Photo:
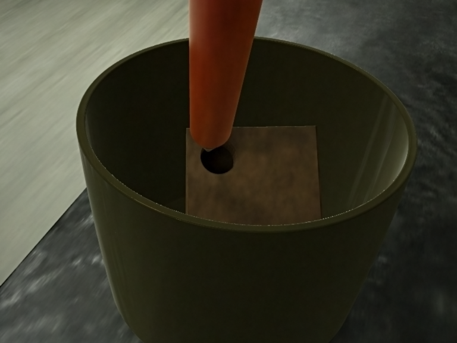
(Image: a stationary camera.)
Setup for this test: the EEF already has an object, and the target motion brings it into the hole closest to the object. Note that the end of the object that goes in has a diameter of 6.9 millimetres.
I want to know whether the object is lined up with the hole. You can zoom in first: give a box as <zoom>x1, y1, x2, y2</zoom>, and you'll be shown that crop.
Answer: <zoom>150, 80, 260, 190</zoom>
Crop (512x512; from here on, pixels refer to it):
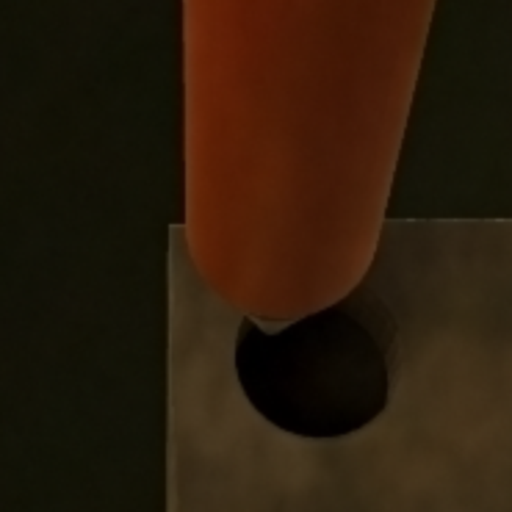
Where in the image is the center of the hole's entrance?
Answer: [319, 354]
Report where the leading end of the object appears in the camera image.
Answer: [270, 324]
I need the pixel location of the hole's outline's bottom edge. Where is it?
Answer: [319, 438]
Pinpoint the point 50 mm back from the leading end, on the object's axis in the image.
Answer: [301, 64]
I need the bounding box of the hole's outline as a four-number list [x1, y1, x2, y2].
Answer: [235, 271, 403, 437]
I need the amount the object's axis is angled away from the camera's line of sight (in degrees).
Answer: 16°
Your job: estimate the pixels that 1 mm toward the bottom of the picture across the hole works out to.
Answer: 13.8
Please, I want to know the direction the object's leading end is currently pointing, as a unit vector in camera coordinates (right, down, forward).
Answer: [-0.07, 0.23, 0.97]
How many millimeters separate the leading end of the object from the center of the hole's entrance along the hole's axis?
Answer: Unclear when looking along the axis: probably 0 to 17 mm. A side view would settle it.
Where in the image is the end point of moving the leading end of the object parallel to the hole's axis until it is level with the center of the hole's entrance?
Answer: [270, 327]
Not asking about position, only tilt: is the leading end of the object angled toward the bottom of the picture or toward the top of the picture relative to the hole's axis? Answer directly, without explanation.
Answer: down
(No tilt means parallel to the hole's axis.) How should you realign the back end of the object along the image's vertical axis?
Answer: Tilt it down
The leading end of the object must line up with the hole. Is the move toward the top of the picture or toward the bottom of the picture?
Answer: down
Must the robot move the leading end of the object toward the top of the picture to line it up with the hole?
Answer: no
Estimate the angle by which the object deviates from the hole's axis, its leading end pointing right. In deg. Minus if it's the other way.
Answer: 1
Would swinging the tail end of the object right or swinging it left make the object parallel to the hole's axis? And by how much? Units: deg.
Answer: right, 1°
